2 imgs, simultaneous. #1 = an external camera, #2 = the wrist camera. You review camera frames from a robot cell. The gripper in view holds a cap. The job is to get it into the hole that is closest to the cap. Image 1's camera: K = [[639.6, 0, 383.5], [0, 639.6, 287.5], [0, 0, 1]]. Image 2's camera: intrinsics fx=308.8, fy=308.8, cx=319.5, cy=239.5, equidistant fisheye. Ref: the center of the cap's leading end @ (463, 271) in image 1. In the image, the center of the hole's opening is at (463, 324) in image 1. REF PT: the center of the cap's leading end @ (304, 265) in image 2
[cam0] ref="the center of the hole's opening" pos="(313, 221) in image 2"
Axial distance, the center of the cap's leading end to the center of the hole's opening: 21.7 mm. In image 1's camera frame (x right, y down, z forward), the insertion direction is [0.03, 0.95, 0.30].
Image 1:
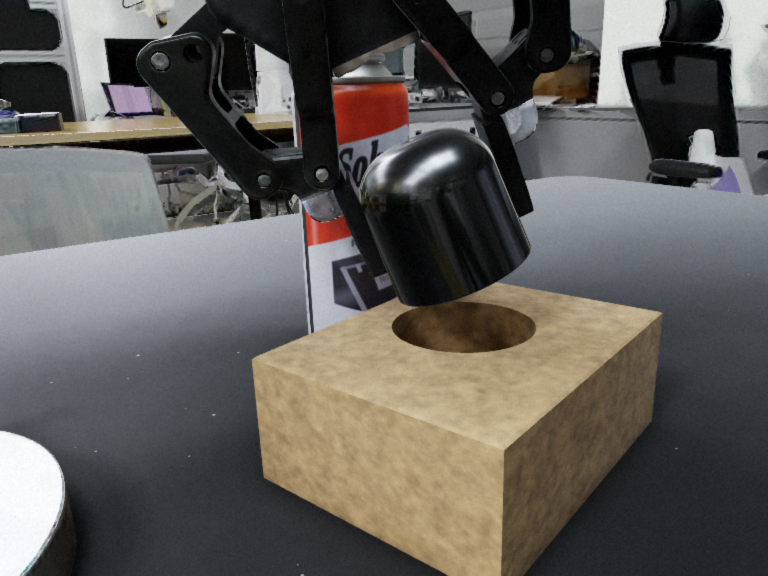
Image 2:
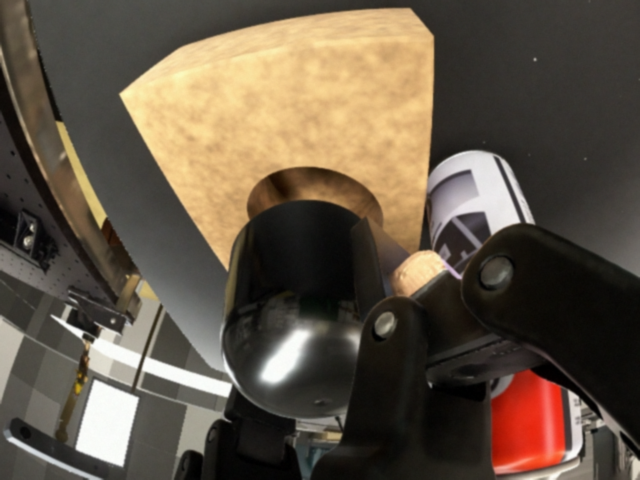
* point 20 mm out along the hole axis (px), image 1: (463, 275)
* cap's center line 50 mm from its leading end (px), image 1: (410, 147)
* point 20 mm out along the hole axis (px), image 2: (306, 262)
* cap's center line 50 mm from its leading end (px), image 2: (322, 394)
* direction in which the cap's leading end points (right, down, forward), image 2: [-0.12, -0.57, 0.82]
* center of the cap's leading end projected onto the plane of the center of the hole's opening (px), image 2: (313, 220)
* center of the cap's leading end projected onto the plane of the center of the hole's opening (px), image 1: (463, 325)
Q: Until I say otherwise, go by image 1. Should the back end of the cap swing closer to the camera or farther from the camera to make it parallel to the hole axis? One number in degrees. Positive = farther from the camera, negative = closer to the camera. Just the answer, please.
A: 4
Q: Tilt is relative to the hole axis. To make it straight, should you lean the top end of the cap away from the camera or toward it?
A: away
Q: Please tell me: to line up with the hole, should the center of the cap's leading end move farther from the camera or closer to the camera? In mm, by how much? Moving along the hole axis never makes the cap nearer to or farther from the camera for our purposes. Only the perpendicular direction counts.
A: farther, 0.5 mm
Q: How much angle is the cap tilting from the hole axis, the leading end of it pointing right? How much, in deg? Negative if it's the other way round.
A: 22
